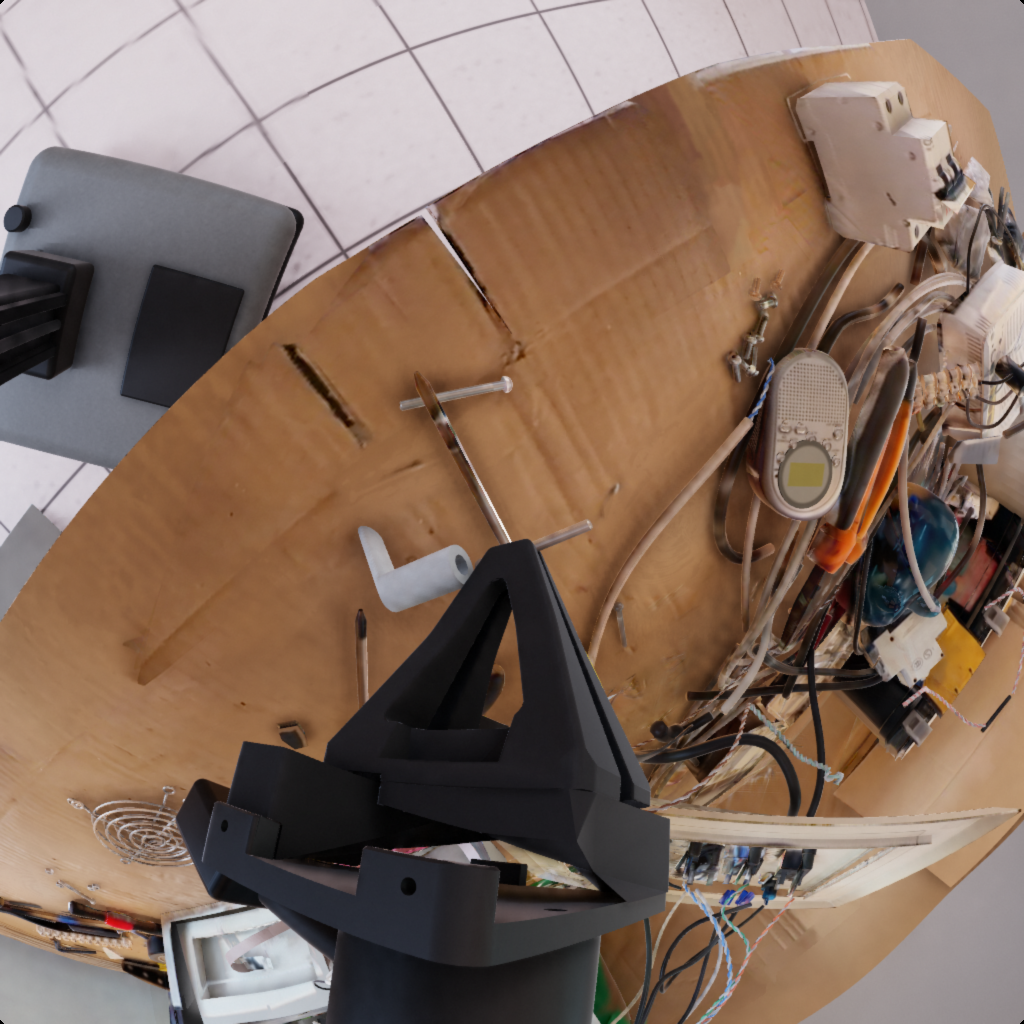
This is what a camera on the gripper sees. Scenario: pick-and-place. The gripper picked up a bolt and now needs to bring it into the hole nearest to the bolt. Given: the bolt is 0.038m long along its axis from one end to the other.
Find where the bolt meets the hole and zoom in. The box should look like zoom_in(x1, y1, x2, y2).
zoom_in(430, 510, 570, 650)
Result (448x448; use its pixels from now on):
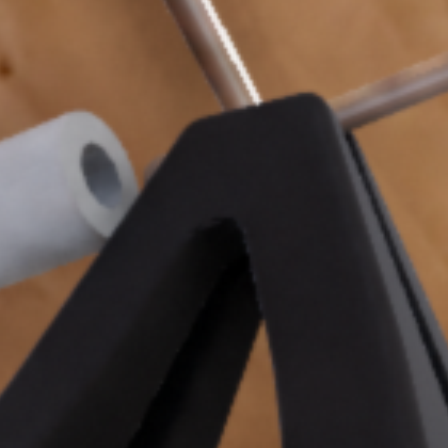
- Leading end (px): (151, 191)
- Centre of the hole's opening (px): (101, 175)
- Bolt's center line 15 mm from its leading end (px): (288, 135)
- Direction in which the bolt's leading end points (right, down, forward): [-0.87, 0.39, 0.30]
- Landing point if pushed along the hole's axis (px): (149, 192)
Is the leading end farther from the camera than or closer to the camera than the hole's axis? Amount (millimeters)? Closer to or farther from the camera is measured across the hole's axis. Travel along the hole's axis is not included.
7.7 mm farther
